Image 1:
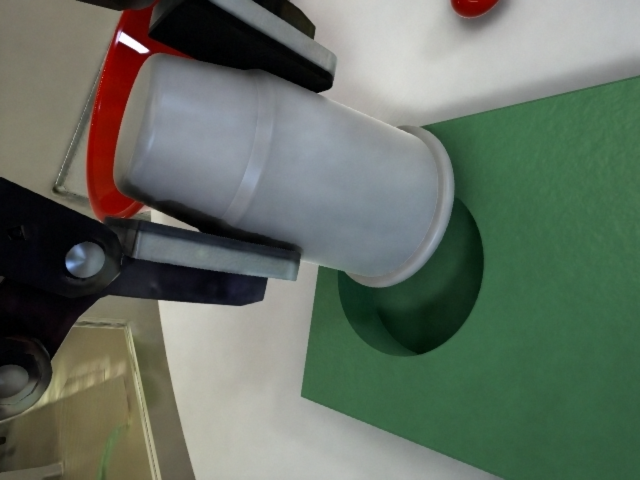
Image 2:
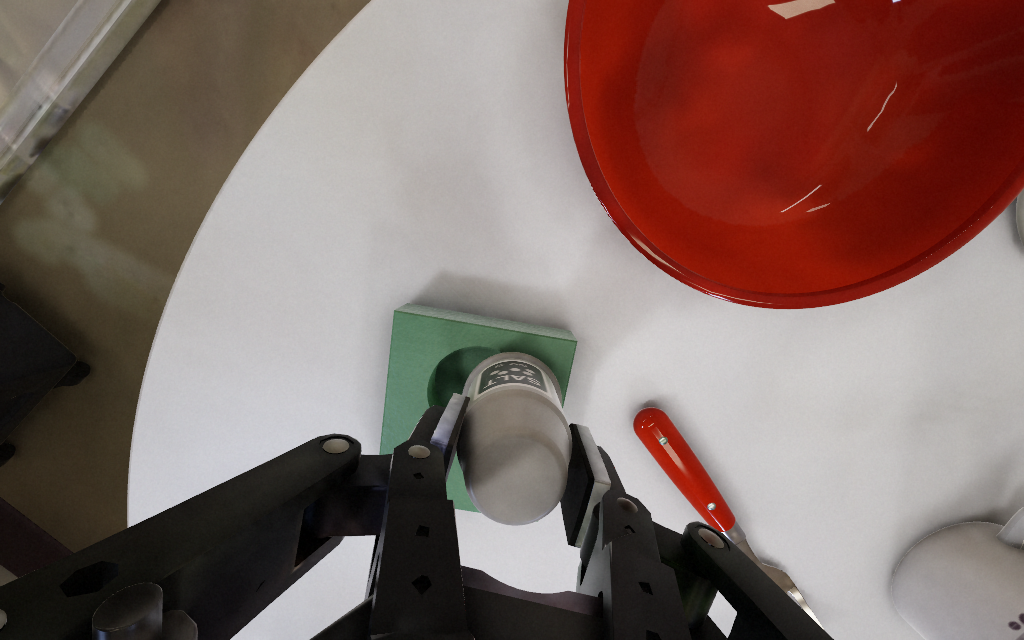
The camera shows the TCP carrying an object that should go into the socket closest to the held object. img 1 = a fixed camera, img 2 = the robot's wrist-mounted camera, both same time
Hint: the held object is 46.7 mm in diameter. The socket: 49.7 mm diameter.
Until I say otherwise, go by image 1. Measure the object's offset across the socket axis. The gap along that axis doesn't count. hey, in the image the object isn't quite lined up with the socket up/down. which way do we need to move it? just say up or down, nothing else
down
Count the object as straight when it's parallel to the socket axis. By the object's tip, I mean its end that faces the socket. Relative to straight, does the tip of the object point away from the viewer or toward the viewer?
toward
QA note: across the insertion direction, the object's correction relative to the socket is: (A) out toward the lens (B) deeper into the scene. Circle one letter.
A
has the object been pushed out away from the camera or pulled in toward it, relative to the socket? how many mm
pushed out away from the camera, 6.6 mm
